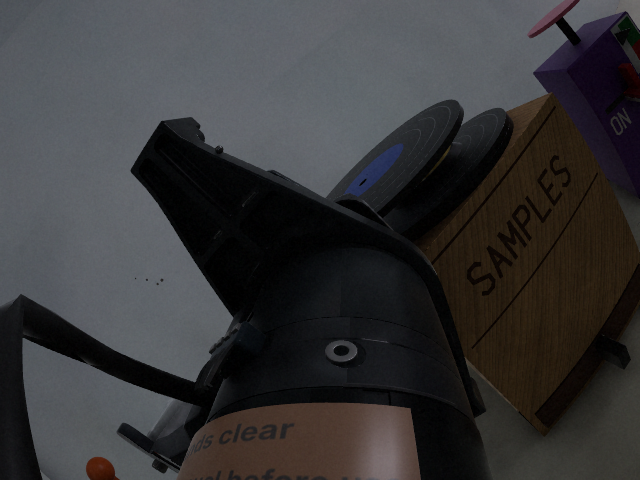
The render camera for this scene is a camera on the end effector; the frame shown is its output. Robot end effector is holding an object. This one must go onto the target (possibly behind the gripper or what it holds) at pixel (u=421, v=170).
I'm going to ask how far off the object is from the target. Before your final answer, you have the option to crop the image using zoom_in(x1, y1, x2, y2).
zoom_in(240, 70, 510, 340)
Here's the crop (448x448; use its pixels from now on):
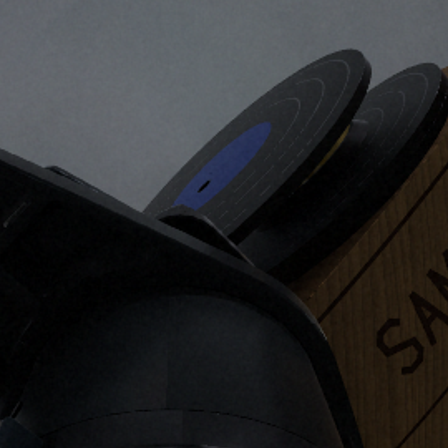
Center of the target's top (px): (300, 167)
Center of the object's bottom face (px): (224, 177)
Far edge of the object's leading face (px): (209, 150)
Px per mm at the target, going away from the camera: 0.4
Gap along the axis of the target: 0.0219 m
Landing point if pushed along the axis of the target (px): (261, 215)
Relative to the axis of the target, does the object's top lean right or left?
Right
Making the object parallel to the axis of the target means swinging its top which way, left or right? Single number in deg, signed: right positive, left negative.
-2
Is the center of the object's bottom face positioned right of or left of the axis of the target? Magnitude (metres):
Left, 0.0264 m
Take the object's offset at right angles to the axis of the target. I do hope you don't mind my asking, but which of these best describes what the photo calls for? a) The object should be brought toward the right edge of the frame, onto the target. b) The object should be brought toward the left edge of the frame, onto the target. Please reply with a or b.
a
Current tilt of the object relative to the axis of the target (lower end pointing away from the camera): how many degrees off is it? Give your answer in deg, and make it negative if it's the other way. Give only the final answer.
7
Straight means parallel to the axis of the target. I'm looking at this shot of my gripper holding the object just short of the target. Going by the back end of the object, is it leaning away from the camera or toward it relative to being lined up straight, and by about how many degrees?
Toward the camera, 7°
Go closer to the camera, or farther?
Farther.
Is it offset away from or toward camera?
Toward
